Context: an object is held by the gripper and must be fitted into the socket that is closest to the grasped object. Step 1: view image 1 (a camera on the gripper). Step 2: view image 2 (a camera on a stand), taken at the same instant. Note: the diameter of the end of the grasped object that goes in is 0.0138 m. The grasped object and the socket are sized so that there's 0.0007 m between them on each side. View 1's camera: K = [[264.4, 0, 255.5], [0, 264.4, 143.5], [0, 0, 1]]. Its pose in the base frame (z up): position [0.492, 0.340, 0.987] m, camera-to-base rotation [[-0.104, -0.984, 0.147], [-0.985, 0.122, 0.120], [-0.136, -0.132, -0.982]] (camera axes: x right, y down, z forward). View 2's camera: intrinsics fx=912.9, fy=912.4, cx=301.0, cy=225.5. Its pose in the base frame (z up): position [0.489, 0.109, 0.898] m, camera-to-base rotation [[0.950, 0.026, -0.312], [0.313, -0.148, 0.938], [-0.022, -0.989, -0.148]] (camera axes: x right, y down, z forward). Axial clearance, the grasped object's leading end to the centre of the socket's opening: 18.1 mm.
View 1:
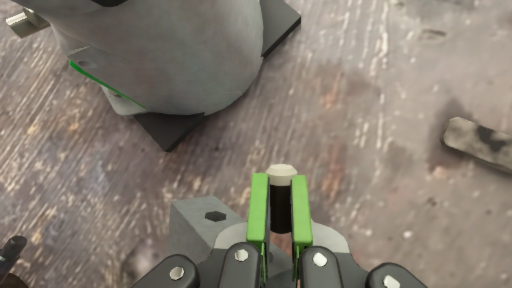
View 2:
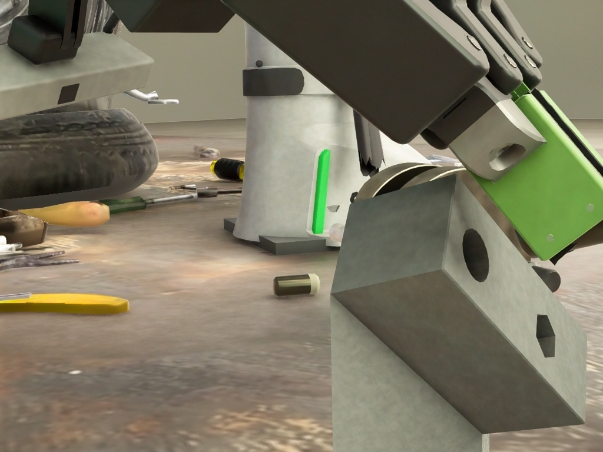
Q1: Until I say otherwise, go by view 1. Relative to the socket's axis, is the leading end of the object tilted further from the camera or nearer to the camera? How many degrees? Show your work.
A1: If it were straight, the object would be seen about 63° from end-on
It's seen about 64° from end-on
Its tail end leans 64 - 63 = 1° further from the camera, so its leading end points nearer to the camera
=> 1 degree nearer
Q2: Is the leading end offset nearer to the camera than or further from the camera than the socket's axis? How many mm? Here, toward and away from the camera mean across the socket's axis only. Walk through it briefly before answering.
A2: View 1: leading end at [281, 229], socket at [258, 255]
View 2: leading end at [520, 233], socket at [476, 255]
Let g be the gap along the axis, d the offset away from view 1's camera, and s the offset to the right in view 1
s ≈ 9.0 mm
In view 1 it looks 12.9 mm out along the axis: 0.84 g + 0.54 d - 0.02 s = 12.9
In view 2 it looks -2.8 mm across the axis (down is positive): 0.99 d + 0.12 s = -2.8
Solving: g = 18.1 mm, d = -3.9 mm
=> 3.9 mm nearer
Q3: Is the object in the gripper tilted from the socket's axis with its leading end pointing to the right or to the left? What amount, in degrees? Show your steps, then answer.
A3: Leading end at [281, 229]
20 mm back along its center line: [281, 187]
If it were straight, that would be at [287, 188]
The difference has a component of 6.4 px to the left
At about 2.22 px/mm, that's 6.4 / 2.22 = 2.9 mm
Its tail end leans asin(2.9 / 20) = 8° that way, so its leading end points to the right
=> 8 degrees right
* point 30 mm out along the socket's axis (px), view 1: [266, 198]
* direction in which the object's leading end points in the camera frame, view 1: [0.01, 0.99, 0.15]
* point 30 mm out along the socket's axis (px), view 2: [579, 231]
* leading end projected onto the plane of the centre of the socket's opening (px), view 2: [458, 248]
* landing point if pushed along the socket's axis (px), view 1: [275, 263]
